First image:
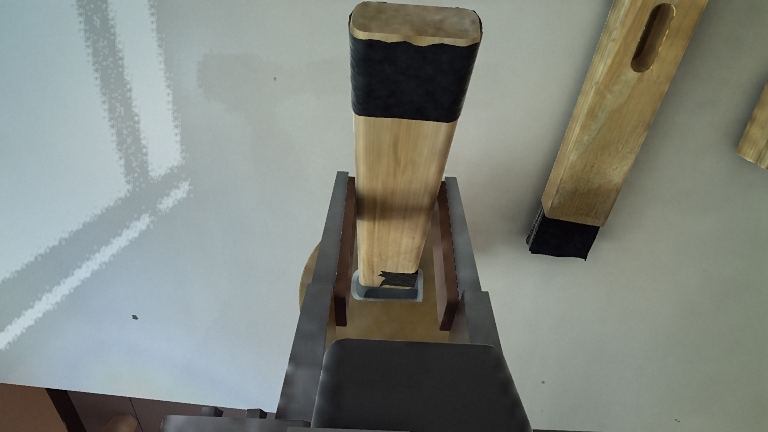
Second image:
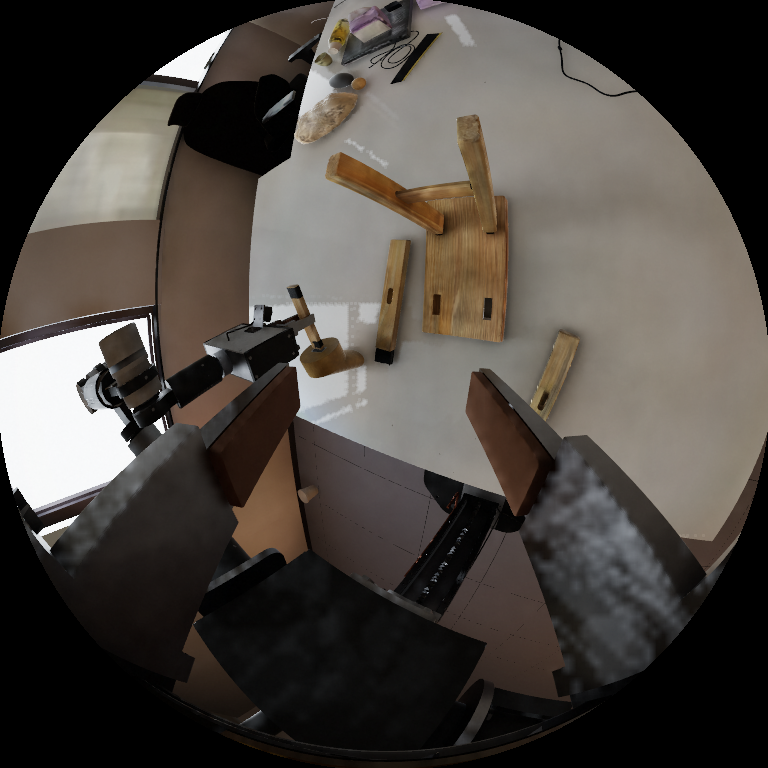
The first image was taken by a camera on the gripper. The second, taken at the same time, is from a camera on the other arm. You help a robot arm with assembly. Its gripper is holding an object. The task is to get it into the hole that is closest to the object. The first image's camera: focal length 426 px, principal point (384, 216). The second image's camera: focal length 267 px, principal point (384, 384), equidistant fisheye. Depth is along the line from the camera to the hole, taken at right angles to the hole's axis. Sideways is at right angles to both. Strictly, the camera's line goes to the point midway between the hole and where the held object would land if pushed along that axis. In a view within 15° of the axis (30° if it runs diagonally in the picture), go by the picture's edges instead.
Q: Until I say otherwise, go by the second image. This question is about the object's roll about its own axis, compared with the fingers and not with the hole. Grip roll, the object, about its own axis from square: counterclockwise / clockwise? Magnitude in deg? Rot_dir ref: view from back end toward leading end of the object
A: 1° clockwise

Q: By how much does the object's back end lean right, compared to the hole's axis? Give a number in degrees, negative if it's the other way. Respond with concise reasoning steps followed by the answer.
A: Leading end at (318, 347)
50 mm back along its center line: (309, 326)
If it were straight, that would be at (307, 326)
The difference has a component of 1.6 px right
At about 0.54 px/mm, that's 1.6 / 0.54 = 3.0 mm
Its back end leans asin(3.0 / 50) = 3° that way, so its leading end points left
Answer: +3

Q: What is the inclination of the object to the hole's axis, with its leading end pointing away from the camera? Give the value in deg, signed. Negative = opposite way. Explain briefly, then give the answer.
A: If it were straight, the object would be seen about 66° from end-on
It's seen about 59° from end-on
Its back end leans 66 - 59 = 7° towards the camera, so its leading end points away from the camera
Answer: +7
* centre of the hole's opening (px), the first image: (386, 284)
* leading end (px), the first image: (386, 278)
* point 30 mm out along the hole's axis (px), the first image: (380, 256)
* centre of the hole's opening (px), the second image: (318, 349)
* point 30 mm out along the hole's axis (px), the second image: (312, 336)
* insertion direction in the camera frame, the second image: [0.31, 0.74, 0.60]
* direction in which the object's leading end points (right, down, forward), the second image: [0.20, 0.70, 0.69]
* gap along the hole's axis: 3.1 mm
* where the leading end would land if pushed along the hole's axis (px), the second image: (319, 349)
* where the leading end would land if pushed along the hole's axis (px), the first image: (386, 281)
